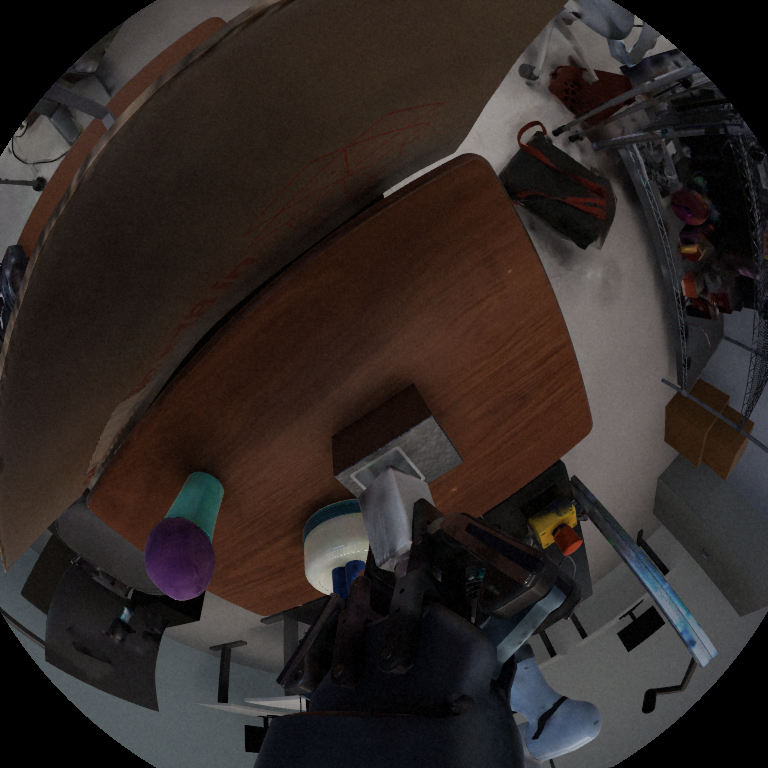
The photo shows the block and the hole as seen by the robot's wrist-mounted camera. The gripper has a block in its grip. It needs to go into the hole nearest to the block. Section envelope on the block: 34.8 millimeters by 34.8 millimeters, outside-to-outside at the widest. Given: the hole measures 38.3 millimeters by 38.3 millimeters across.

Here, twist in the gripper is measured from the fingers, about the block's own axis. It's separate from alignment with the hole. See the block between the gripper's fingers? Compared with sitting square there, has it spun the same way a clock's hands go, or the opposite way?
It has spun the opposite way to a clock's hands, by 6°.

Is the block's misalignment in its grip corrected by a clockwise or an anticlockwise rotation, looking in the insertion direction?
Clockwise

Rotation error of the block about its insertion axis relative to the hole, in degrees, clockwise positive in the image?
-19

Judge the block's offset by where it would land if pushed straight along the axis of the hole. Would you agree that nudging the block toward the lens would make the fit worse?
Yes

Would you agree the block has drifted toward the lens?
Yes
